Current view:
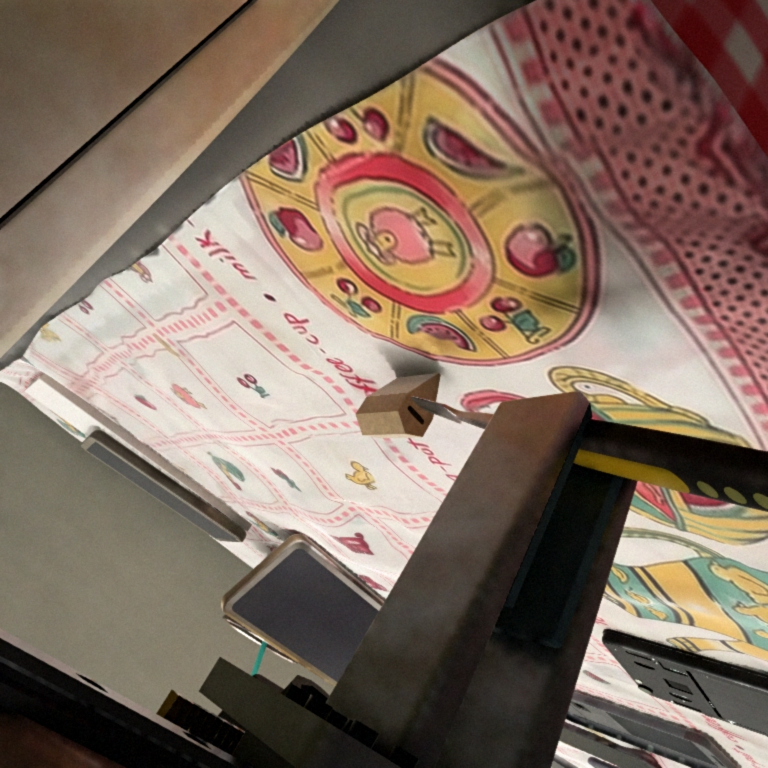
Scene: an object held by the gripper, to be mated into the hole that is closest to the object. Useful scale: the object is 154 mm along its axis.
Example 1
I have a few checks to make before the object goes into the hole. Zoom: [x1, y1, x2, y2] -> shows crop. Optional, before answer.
[370, 350, 490, 470]
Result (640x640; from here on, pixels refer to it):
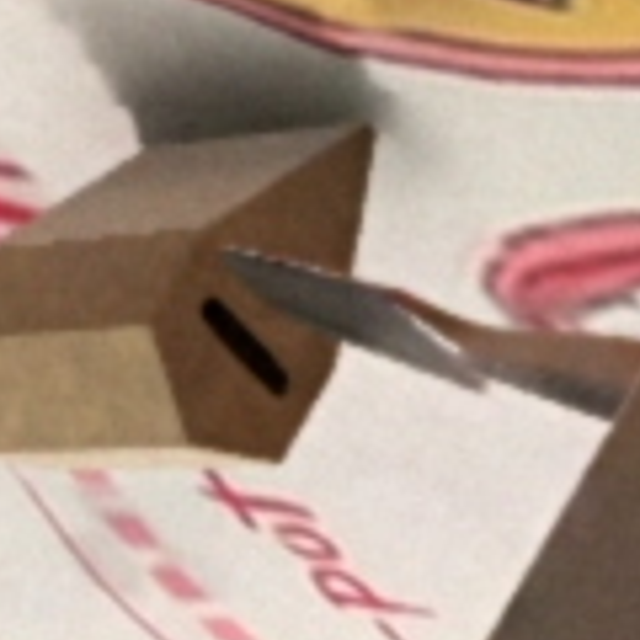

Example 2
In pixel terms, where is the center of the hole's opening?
(245, 346)

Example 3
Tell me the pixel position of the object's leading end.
(243, 282)

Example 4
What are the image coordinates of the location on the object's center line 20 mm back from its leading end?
(420, 319)

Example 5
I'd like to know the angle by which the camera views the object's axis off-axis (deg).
29 degrees

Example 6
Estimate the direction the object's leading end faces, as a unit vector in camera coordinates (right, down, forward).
[-0.43, -0.07, 0.90]

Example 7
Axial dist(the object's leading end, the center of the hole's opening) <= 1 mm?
No

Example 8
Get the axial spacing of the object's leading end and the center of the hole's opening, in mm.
5 mm

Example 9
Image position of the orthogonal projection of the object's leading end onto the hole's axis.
(301, 343)

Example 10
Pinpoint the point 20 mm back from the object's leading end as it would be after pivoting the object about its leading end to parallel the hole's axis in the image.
(486, 262)

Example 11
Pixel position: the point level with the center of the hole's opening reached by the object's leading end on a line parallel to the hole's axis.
(187, 287)

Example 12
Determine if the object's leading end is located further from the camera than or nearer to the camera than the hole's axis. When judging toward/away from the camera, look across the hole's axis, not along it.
Nearer

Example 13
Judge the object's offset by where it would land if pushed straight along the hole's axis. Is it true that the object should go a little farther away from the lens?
Yes

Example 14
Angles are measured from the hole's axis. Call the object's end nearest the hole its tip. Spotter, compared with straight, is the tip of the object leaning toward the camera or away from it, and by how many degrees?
Away from the camera, 13°

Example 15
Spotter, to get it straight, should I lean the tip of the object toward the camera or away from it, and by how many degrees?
Toward the camera, 13°

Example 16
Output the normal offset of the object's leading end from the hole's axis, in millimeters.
6 mm
